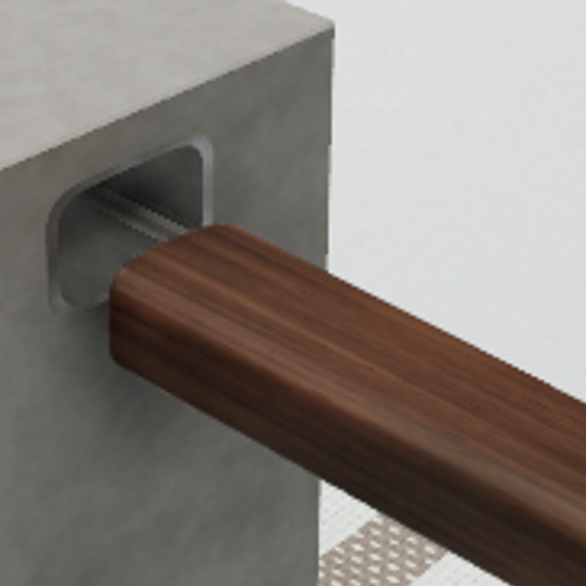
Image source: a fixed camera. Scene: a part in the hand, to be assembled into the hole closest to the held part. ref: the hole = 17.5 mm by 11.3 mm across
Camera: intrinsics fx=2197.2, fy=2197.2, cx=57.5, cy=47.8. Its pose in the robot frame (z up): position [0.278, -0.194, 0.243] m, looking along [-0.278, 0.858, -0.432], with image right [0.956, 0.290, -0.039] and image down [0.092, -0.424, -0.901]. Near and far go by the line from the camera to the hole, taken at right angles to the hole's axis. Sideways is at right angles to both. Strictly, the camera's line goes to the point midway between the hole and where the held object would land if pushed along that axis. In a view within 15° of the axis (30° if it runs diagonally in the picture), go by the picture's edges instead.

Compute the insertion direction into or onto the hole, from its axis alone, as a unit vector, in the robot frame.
[-0.85, 0.53, 0.00]
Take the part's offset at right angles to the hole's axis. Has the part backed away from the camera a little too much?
Yes
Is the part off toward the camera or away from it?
away
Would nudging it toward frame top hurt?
No
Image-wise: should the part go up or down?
Up
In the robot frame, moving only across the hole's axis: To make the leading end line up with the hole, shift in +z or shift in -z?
+z
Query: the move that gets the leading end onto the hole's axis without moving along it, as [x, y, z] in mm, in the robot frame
[-0.1, -0.2, 5.1]
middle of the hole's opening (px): (132,223)
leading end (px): (158,284)
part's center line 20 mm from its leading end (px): (326,374)
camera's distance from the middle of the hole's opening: 19.5 cm
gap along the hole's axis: 2.8 mm
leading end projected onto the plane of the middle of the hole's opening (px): (136,272)
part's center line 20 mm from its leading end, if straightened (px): (326,375)
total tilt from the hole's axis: 0°
